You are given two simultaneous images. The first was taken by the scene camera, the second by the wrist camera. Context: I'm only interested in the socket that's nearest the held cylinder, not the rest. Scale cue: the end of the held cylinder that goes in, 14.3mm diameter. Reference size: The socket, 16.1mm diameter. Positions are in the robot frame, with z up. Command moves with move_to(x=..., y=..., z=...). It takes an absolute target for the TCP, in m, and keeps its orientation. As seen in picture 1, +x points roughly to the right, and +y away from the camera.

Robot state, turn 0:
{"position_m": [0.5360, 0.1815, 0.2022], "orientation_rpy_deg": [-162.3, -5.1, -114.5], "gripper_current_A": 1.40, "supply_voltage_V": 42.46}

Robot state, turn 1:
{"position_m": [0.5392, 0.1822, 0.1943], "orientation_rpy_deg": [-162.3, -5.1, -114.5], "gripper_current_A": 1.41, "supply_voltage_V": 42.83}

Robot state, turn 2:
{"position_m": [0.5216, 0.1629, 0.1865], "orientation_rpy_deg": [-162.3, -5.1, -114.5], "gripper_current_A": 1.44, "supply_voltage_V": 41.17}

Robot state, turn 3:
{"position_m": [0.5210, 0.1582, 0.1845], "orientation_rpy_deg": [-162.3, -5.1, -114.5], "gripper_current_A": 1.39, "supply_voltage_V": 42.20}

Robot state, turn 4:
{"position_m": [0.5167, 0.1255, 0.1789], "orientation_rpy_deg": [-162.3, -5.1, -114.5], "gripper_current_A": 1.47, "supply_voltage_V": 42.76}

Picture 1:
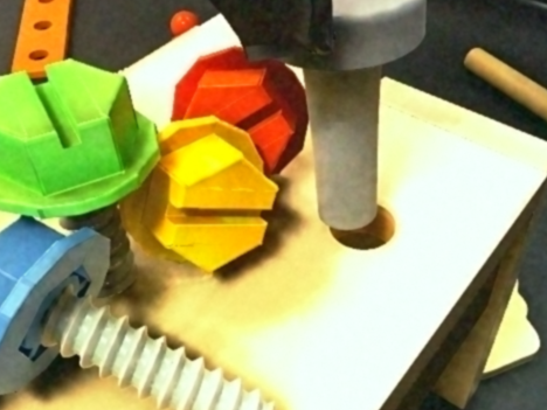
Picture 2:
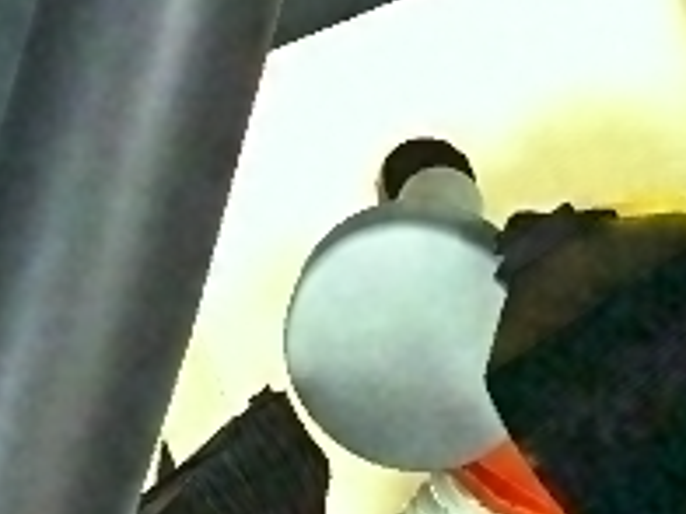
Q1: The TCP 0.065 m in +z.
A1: move_to(x=0.5167, y=0.1255, z=0.2439)
